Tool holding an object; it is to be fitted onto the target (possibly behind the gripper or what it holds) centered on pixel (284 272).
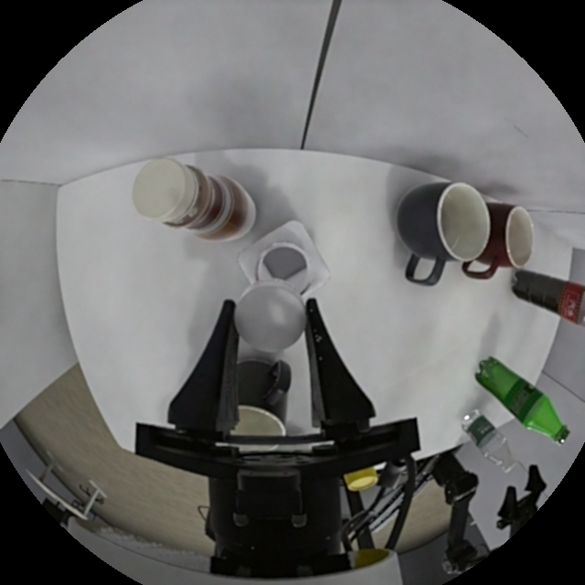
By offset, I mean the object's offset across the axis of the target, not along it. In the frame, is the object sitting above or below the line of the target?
Below

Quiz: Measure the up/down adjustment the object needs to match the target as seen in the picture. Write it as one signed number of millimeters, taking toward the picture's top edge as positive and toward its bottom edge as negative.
+23 mm

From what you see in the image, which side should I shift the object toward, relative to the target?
The right

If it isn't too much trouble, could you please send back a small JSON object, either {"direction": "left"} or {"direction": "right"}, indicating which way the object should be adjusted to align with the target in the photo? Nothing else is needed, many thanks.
{"direction": "right"}
